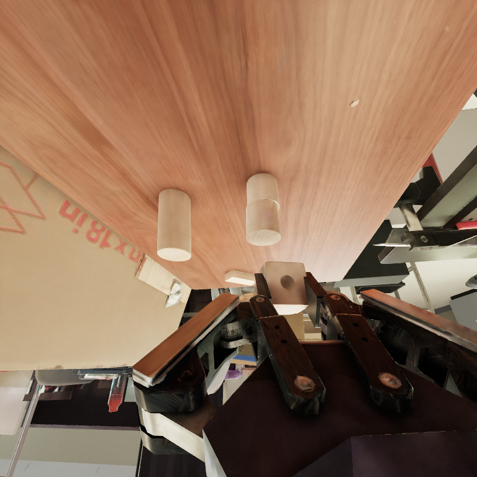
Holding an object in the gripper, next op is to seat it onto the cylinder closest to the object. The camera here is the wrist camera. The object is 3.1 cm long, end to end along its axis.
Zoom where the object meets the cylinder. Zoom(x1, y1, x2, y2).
zoom(210, 170, 360, 320)
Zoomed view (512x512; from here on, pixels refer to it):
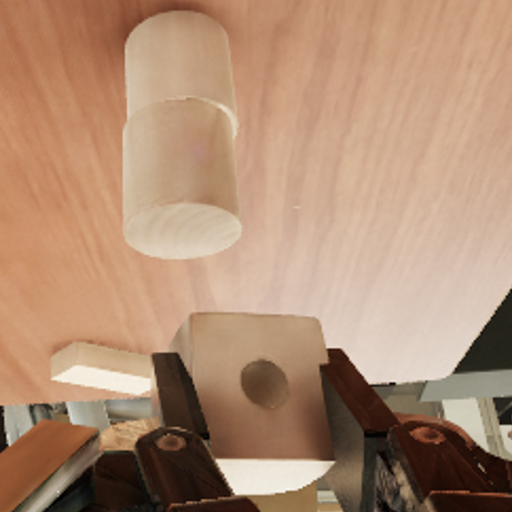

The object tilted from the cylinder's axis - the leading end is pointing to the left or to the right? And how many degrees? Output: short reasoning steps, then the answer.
Leading end at (234, 339)
30 mm back along its center line: (250, 477)
If it were straight, that would be at (247, 478)
The difference has a component of 2.8 px to the right
At about 4.97 px/mm, that's 2.8 / 4.97 = 0.6 mm
Its back end leans asin(0.6 / 30) = 1° that way, so its leading end points to the left
Final answer: Left, 1°

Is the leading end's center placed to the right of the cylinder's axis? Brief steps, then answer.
Leading end at (234, 339), cylinder at (182, 233)
Gap along the axis ≈ 28.1 mm
Pushed straight on, it lands at (223, 228)
Its miss has a component of 41.2 px to the right
Scale that way ≈ 4.17 px/mm
Offset = 41.2 / 4.17 = 9.9 mm
Final answer: Yes

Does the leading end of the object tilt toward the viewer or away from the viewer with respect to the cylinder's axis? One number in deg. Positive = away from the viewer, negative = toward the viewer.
2

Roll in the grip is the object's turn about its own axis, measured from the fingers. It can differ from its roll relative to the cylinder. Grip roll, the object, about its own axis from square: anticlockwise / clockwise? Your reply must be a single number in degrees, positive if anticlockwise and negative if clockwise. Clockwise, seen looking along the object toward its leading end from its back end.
-9

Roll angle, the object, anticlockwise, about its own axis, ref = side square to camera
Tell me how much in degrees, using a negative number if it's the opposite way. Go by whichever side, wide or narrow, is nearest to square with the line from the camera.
-20

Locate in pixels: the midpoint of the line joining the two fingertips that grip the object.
(243, 391)

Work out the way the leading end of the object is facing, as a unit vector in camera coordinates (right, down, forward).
[-0.02, -0.86, 0.51]

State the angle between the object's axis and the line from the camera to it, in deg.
68°

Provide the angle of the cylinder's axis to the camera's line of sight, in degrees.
62°
